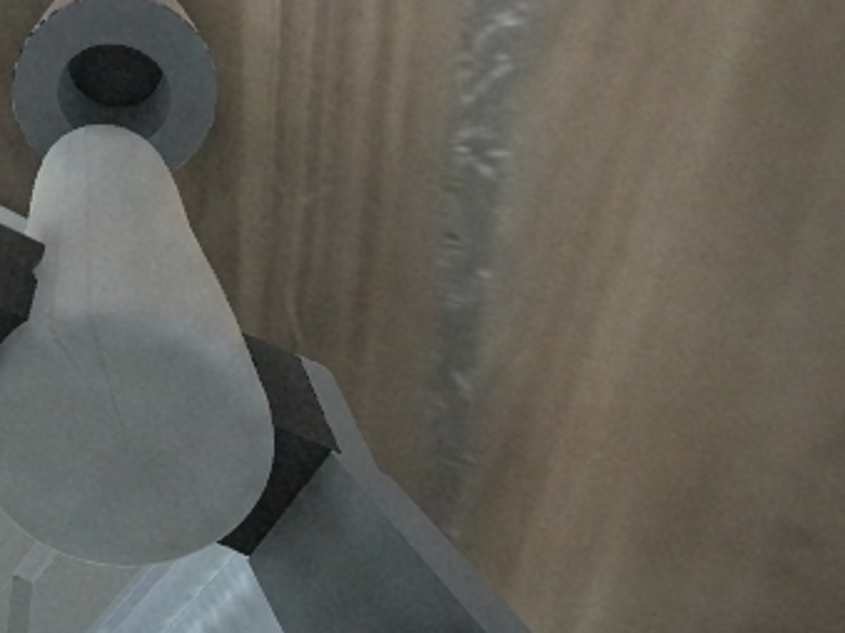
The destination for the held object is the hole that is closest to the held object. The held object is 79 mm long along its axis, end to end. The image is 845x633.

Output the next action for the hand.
Tilt the held object's rear end 3 degrees left and 8 degrees away from the camera, pivoting on its leading end. Shift the held object 1.6 mm right and 12.3 mm towards the camera. Then guide it straight in.
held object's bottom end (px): (104, 182)
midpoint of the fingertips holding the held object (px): (113, 315)
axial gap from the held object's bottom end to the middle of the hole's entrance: 27.8 mm
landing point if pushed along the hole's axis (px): (107, 136)
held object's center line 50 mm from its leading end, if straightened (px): (96, 335)
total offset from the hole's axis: 12.4 mm
